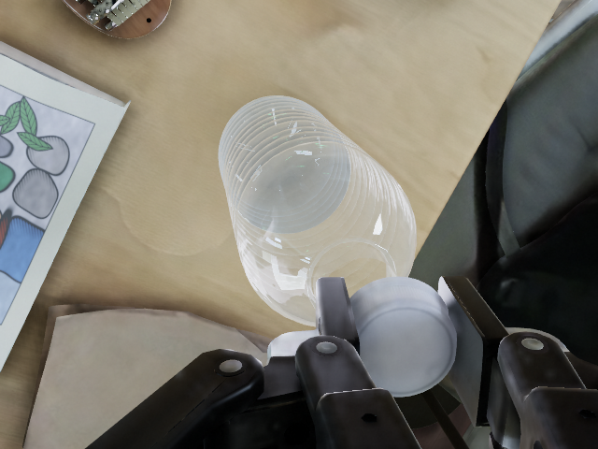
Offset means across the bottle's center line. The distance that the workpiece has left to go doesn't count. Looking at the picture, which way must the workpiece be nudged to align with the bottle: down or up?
Down
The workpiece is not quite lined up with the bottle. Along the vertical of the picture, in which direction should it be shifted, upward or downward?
Downward
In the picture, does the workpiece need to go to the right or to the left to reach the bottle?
It needs to go to the left.
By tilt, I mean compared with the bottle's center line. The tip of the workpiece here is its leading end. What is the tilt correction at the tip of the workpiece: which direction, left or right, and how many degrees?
Left, 7.6°
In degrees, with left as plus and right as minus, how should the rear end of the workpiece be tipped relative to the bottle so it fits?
-7.6°
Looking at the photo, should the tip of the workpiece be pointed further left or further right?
It should be pointed further left.
